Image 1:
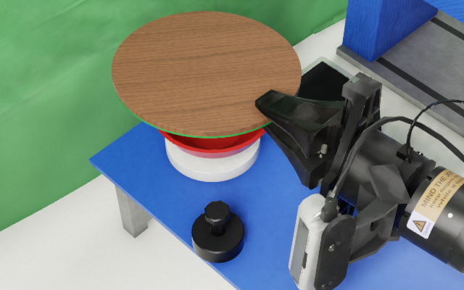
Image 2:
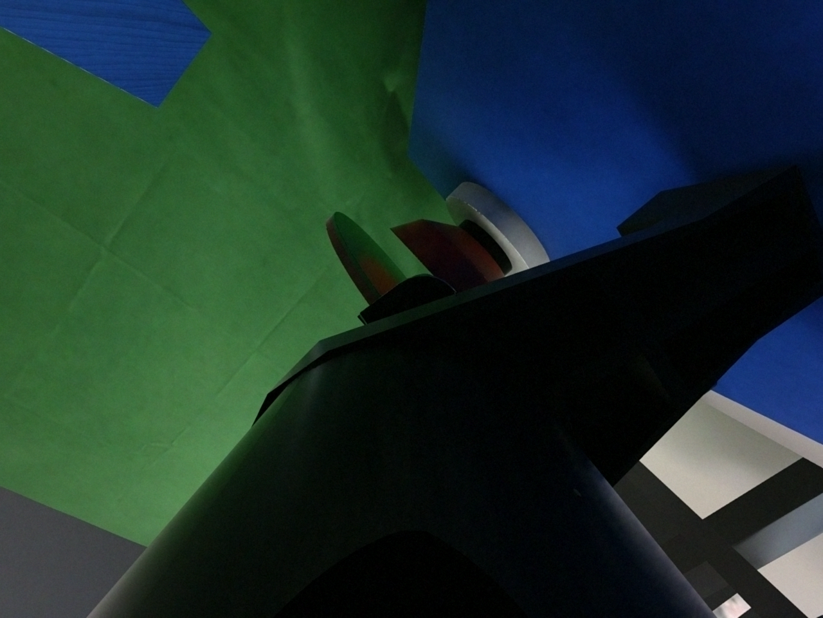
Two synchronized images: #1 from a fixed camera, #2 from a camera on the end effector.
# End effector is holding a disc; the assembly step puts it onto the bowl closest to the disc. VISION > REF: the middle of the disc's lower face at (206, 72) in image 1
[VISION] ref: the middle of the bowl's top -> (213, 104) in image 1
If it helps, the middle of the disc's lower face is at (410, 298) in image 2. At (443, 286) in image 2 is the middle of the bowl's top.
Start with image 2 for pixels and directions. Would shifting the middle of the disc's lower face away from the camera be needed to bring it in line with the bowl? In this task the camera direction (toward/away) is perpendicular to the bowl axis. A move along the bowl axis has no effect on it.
No

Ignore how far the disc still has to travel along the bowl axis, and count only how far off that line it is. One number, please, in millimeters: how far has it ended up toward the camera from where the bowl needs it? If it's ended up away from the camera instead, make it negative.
-11.6 mm

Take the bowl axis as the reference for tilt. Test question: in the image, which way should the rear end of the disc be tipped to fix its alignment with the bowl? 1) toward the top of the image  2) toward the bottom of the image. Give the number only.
2

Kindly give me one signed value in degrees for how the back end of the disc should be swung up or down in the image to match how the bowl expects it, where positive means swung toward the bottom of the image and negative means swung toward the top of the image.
+5°
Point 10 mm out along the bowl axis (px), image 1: (213, 96)
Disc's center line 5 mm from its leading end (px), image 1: (206, 67)
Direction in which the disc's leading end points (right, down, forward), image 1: [-0.04, 0.71, 0.71]
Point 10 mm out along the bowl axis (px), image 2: (432, 296)
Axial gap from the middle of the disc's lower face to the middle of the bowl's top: 23.9 mm
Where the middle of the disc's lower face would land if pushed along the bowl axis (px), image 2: (434, 276)
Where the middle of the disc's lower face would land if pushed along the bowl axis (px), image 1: (207, 92)

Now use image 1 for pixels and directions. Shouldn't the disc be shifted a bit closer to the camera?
Yes

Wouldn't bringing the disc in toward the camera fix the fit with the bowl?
Yes
